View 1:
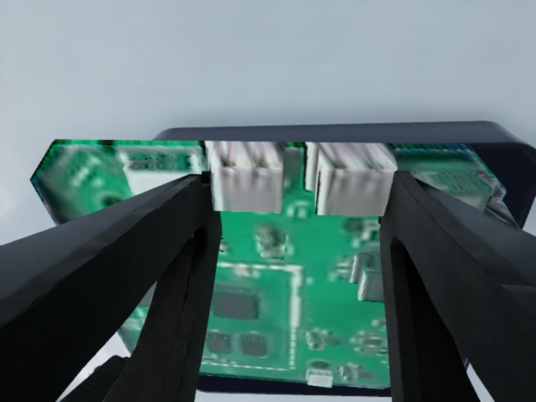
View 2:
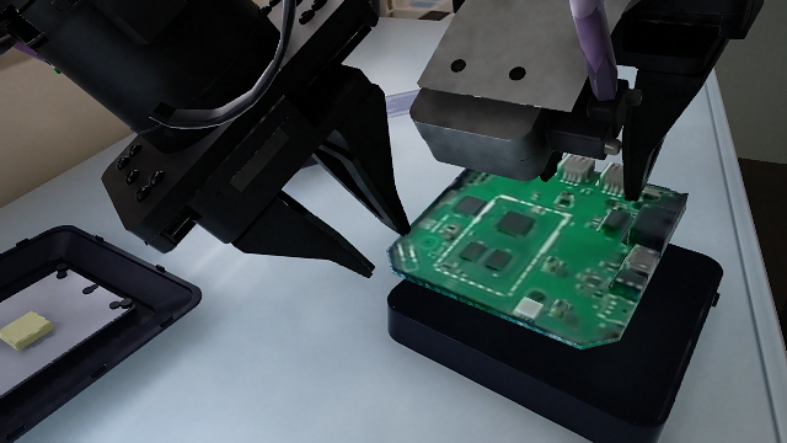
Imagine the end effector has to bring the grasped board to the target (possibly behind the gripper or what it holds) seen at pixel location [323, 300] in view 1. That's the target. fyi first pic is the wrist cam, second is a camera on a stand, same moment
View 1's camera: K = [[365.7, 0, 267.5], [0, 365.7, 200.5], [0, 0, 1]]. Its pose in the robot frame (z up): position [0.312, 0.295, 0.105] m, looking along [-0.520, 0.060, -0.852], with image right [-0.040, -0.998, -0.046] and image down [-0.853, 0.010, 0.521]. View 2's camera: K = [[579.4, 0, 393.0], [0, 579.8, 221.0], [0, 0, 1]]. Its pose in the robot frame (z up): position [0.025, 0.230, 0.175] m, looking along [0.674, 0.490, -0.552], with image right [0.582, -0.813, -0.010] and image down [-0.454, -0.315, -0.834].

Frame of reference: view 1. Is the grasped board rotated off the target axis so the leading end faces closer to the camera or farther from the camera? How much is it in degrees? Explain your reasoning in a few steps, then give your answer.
Leading end at (263, 295)
10 mm back along its center line: (259, 326)
If it were straight, that would be at (261, 323)
The difference has a component of 3.8 px farther from the camera
At about 2.52 px/mm, that's 3.8 / 2.52 = 1.5 mm
Its tail end leans asin(1.5 / 10) = 9° that way, so its leading end points closer to the camera
Answer: Closer, 9°
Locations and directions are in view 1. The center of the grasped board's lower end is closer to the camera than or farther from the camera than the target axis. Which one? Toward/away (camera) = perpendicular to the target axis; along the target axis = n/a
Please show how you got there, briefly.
View 1: leading end at (263, 295), target at (323, 300)
View 2: leading end at (534, 230), target at (559, 281)
Let g be the gap along the axis, d the offset away from view 1's camera, and s the offset to the right in view 1
s ≈ -18.6 mm
In view 1 it looks -2.5 mm out along the axis: 0.73 g + 0.68 d + 0.07 s = -2.5
In view 2 it looks 19.8 mm out along the axis: 0.79 g - 0.59 d - 0.16 s = 19.8
Solving: g = 11.1 mm, d = -13.7 mm
Answer: Closer
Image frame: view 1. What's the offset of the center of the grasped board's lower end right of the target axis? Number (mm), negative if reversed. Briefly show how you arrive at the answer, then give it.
Leading end at (263, 295), target at (323, 300)
Gap along the axis ≈ 11.1 mm
Pushed straight in, it lands at (265, 269)
Its miss has a component of 57.4 px left
Scale that way ≈ 3.08 px/mm
Offset = 57.4 / 3.08 = 18.6 mm
Answer: -18.6
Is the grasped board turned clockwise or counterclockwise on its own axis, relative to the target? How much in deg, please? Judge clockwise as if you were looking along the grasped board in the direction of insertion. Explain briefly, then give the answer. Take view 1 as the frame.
Across its leading end, its midline runs from (95, 286) to (448, 305)
Matched to the target, that would run from (95, 287) to (448, 304)
So it's rolled about 0°
Answer: 0°
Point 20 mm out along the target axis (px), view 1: (329, 352)
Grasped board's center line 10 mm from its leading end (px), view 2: (534, 213)
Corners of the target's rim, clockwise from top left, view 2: (381, 302), (502, 191), (724, 262), (656, 434)
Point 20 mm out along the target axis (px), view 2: (566, 243)
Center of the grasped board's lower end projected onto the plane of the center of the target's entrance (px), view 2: (531, 251)
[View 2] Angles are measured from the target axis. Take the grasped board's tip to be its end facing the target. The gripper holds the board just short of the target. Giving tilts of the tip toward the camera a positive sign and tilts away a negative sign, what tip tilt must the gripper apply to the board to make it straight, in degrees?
+7°
